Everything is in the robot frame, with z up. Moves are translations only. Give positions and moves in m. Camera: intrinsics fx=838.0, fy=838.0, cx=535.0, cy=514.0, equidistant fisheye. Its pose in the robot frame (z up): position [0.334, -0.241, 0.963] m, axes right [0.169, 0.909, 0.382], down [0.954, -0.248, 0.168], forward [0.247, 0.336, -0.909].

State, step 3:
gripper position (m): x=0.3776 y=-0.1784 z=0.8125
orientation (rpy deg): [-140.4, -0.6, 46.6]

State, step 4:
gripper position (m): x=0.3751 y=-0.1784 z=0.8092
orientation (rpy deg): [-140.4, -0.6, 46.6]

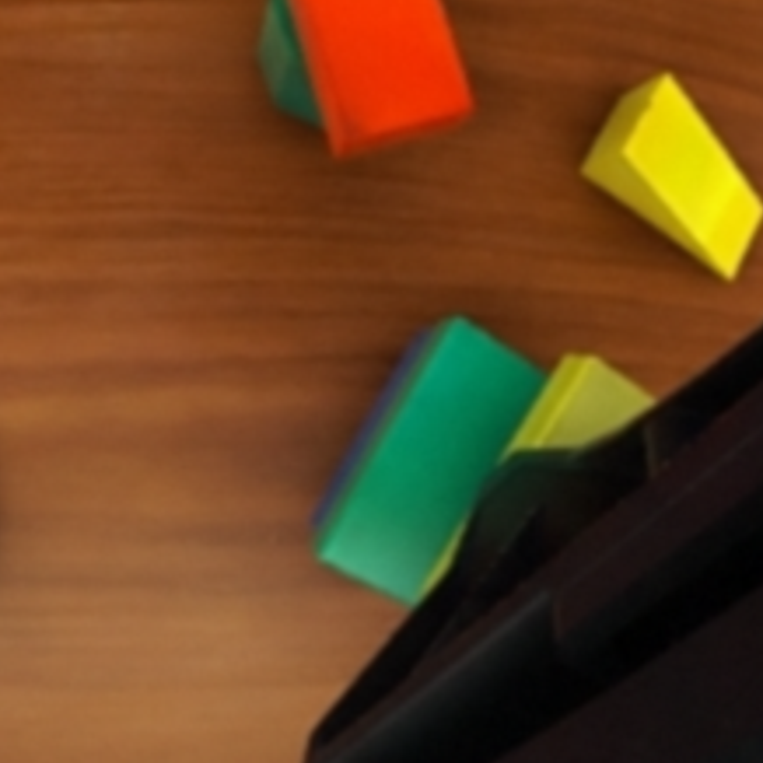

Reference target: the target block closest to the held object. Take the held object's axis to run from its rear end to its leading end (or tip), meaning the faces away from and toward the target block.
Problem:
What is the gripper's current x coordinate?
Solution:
0.3751 m

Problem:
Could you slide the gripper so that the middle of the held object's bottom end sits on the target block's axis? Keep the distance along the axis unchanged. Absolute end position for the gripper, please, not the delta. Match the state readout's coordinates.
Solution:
x=0.3630 y=-0.1957 z=0.8092

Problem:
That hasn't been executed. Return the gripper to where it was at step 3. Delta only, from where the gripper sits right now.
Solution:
x=0.0025 y=0.0000 z=0.0033

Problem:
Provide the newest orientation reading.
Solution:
[-140.4, -0.6, 46.6]
